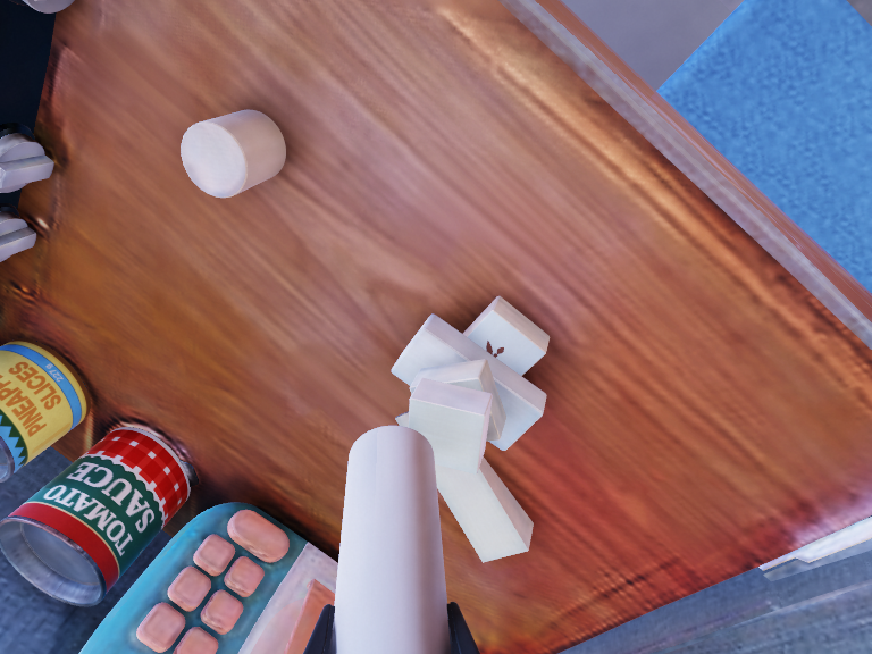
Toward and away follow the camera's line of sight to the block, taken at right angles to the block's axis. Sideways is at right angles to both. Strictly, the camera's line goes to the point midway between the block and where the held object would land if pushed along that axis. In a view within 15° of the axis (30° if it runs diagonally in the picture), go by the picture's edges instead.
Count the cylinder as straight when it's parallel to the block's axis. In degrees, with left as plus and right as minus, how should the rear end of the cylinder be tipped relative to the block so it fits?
+20°
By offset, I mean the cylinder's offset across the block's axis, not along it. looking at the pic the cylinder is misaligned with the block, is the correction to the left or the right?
to the right
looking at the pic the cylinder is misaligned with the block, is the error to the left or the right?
to the left
